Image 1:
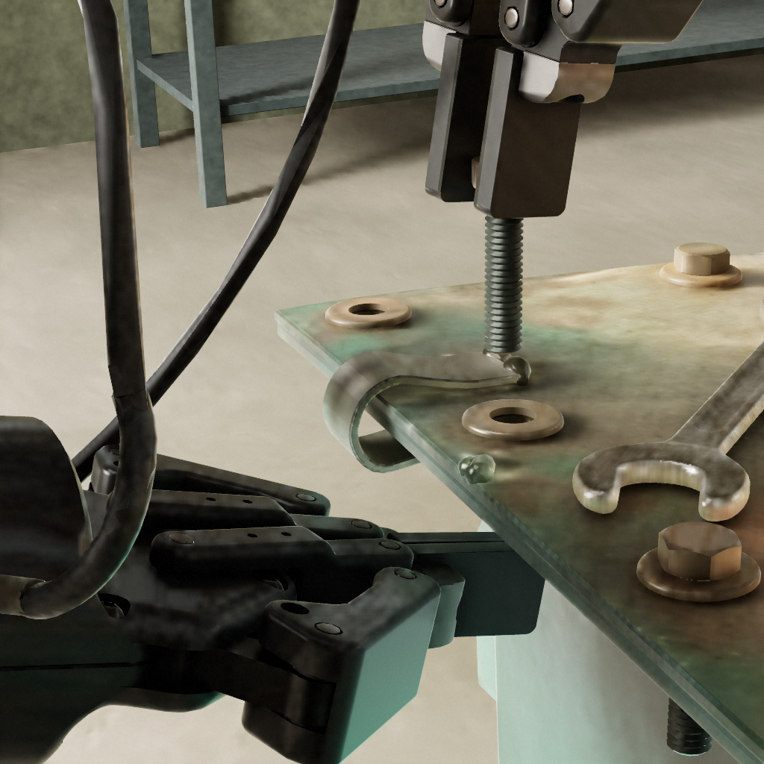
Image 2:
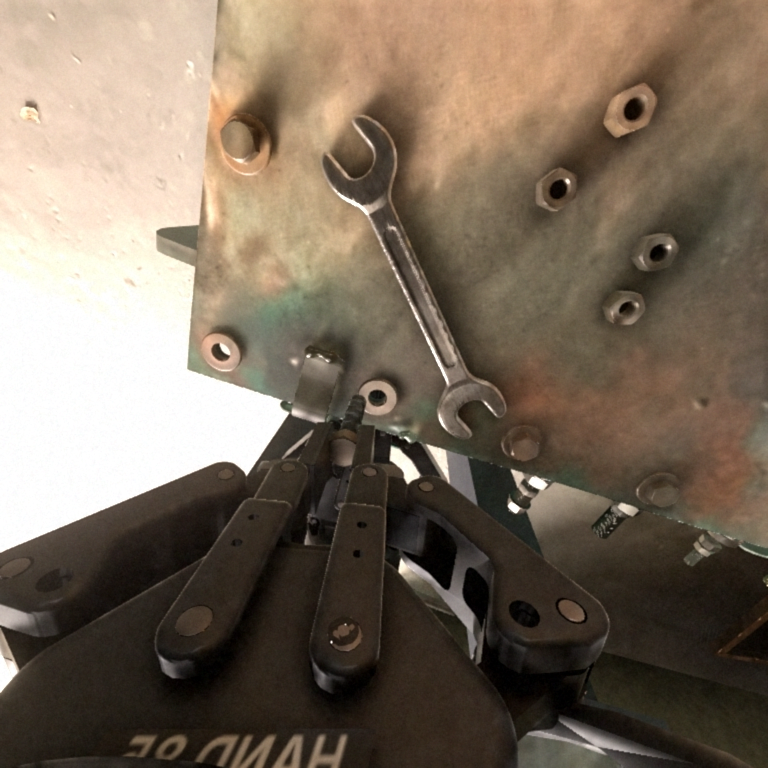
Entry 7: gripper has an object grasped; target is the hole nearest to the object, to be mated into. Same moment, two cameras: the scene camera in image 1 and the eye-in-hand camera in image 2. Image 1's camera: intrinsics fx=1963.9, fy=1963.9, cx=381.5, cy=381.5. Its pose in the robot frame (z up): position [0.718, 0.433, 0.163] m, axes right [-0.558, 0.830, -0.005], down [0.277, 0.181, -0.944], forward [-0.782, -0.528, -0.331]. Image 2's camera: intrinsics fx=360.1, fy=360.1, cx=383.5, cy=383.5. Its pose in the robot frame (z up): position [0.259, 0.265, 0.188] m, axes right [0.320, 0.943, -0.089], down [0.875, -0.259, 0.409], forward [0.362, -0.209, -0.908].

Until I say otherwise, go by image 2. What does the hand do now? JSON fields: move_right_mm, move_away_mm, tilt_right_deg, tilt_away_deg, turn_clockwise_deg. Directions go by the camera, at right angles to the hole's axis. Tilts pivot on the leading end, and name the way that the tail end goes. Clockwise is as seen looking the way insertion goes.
{"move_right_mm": 9.8, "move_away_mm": 1.8, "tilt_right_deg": -1, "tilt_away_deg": -1, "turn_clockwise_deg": 0}
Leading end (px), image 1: (503, 349)
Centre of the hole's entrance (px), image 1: (512, 415)
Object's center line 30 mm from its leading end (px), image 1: (504, 227)
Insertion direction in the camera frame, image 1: [0.00, 0.94, 0.33]
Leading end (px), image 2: (358, 401)
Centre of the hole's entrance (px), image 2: (377, 398)
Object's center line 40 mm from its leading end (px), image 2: (345, 443)
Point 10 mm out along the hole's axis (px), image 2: (375, 406)
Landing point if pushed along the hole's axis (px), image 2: (361, 390)
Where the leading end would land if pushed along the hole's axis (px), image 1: (502, 401)
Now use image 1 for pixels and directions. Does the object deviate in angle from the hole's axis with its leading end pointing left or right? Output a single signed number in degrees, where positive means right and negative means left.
0
